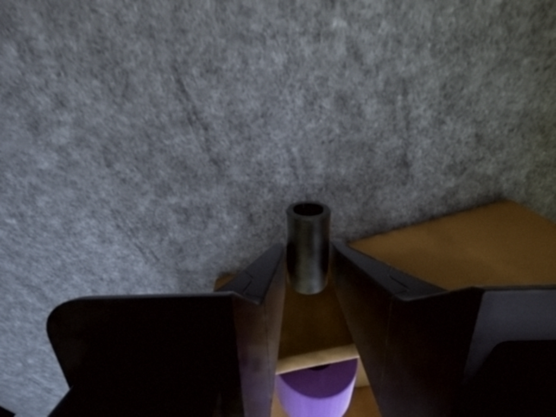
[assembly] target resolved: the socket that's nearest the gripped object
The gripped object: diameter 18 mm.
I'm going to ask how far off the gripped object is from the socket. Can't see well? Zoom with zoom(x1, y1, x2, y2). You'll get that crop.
zoom(200, 140, 460, 400)
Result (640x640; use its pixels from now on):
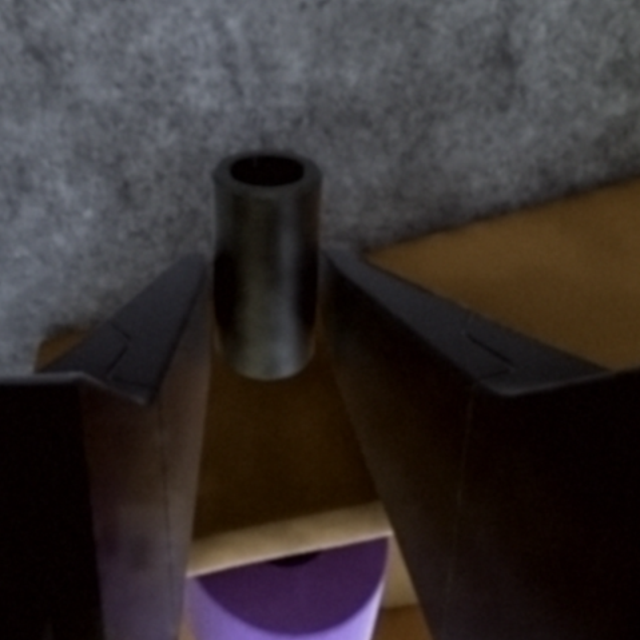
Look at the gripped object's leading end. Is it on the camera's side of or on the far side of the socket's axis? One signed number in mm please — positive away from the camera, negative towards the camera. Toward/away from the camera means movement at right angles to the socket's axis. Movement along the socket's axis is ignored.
-2
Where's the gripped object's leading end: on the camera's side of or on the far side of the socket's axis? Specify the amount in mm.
Camera's side, 2 mm
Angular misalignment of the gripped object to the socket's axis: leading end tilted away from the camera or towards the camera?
Towards
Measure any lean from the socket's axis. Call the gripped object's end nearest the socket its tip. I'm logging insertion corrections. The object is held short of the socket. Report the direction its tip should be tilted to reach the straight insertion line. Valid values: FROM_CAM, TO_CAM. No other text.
FROM_CAM
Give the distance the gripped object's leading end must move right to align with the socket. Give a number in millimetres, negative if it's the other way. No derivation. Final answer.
6
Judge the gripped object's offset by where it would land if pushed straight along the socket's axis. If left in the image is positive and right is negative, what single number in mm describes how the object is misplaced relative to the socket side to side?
+6 mm
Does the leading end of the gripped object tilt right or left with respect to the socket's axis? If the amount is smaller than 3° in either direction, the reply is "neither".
neither
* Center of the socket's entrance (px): (281, 516)
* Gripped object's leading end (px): (264, 346)
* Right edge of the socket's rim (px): (329, 523)
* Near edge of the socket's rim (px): (279, 565)
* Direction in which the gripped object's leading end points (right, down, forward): [0.04, 0.91, 0.41]
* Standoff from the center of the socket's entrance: 56 mm
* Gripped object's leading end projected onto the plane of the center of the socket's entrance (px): (256, 521)
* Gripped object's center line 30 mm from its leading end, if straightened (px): (269, 210)
